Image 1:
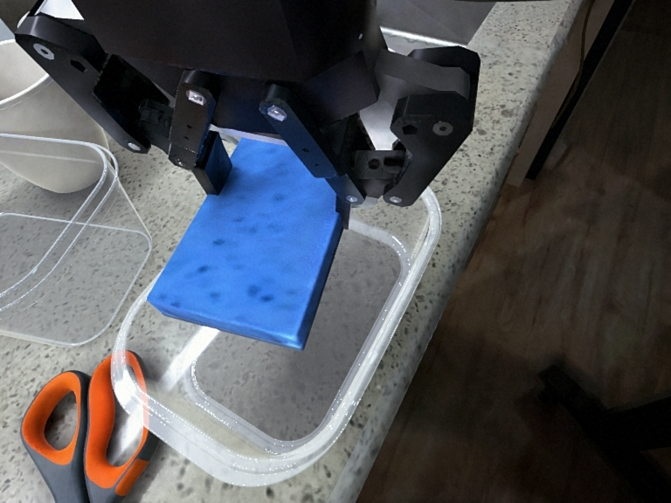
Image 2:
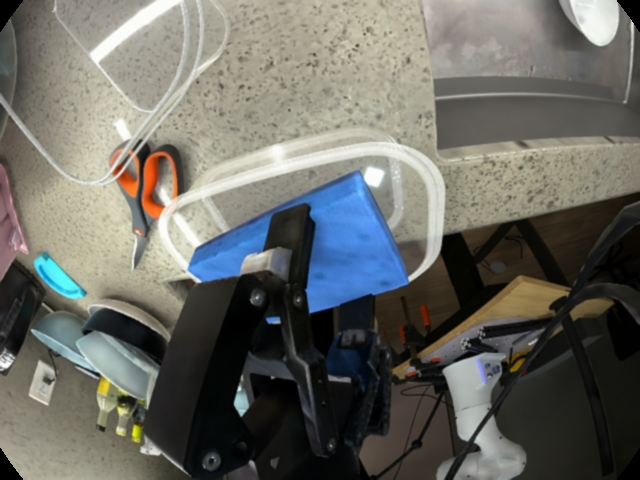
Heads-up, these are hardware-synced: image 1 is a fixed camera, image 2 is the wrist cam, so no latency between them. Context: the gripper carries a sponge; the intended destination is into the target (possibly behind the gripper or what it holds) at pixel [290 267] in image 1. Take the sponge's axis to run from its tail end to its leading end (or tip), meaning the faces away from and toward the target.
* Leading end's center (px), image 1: (272, 239)
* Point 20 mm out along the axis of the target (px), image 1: (283, 246)
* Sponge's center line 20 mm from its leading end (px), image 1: (264, 216)
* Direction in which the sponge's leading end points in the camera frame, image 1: [0.06, 0.54, 0.84]
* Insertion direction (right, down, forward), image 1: [0.06, 0.55, 0.83]
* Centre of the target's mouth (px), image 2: (297, 253)
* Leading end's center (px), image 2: (298, 253)
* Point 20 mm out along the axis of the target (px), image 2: (296, 277)
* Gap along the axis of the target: 11.7 mm
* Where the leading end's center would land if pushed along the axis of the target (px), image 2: (299, 239)
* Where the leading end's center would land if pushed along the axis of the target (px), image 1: (276, 251)
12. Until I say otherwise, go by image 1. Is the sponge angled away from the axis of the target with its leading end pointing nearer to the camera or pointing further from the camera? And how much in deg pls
Further, 0.6°
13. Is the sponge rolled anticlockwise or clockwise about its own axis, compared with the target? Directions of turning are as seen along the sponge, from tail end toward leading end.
Anticlockwise
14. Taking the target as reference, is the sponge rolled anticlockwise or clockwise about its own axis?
Anticlockwise
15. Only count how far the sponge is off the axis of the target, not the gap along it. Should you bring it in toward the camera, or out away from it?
In toward the camera
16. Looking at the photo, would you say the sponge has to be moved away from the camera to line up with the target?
No
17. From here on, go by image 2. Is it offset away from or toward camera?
Toward
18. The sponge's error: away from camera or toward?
Toward the camera.
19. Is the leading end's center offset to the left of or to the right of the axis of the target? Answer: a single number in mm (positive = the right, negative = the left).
0.2
